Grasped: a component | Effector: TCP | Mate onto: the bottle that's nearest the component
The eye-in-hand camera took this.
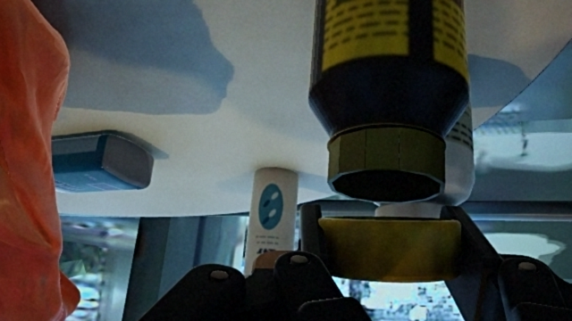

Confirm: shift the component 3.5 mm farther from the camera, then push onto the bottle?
No. Swing the component's back end 16° closer to the camera, pivoting on its leading end. Then make that move, and slide it straight on.
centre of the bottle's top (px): (385, 188)
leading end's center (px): (386, 217)
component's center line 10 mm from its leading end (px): (386, 251)
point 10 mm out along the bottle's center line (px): (385, 219)
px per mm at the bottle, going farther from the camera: 1.0
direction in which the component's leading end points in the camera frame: [0.02, -1.00, 0.08]
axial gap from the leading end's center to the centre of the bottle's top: 10.3 mm
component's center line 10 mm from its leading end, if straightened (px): (386, 250)
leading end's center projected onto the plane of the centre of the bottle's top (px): (387, 184)
